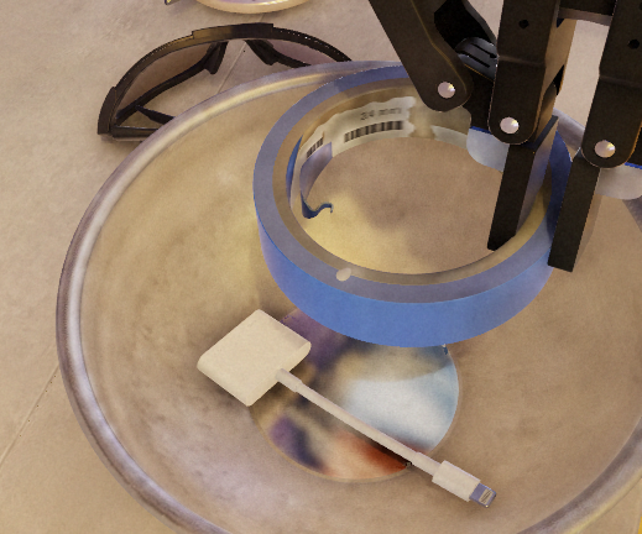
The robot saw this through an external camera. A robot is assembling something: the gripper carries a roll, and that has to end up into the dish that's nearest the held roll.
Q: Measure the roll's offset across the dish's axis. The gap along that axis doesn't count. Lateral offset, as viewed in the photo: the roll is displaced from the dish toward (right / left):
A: Right
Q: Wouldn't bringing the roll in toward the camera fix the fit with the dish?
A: Yes
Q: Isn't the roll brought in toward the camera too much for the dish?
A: No
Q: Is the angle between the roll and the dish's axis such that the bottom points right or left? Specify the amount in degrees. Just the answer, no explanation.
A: 0°
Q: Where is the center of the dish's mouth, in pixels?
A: [350, 274]
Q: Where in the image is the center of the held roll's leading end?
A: [404, 221]
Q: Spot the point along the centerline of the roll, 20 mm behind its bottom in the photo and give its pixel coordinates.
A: [407, 181]
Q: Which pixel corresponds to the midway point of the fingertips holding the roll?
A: [540, 241]
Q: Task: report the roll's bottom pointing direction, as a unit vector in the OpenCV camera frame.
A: [0.17, 0.57, 0.80]
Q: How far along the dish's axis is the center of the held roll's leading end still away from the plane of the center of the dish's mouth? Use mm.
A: 1.2 mm
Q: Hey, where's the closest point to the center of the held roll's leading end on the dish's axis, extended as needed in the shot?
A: [350, 272]
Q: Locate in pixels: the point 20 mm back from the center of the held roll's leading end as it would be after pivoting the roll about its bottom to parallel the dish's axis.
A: [407, 182]
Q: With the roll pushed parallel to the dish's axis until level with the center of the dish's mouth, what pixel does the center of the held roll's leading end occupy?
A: [404, 223]
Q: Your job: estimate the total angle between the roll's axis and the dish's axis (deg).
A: 0°
